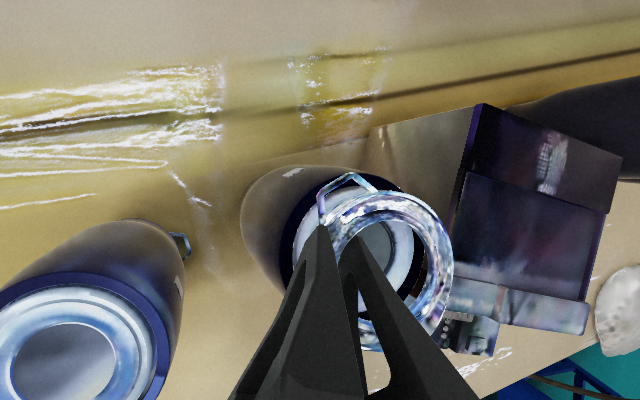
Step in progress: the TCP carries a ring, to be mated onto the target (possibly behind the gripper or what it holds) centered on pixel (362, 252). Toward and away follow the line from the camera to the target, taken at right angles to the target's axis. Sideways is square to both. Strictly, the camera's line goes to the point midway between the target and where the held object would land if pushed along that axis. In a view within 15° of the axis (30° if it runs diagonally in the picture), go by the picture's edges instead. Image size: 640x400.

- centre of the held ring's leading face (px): [376, 266]
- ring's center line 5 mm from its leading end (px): [382, 269]
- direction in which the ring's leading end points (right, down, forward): [-0.30, -0.10, 0.95]
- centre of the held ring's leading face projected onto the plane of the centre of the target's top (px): [368, 262]
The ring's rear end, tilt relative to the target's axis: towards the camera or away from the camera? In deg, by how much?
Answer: 0 deg
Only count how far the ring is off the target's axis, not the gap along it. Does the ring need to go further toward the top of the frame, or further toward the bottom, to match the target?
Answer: Further toward the top
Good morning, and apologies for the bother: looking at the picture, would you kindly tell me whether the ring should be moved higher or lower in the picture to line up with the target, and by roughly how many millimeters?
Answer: Higher, by 2.6 mm
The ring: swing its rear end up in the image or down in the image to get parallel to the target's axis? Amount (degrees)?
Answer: 1 deg up
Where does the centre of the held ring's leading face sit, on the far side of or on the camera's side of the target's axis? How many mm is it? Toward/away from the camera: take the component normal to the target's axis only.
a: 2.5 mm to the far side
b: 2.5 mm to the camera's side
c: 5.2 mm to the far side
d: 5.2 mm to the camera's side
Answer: c
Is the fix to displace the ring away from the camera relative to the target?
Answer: No
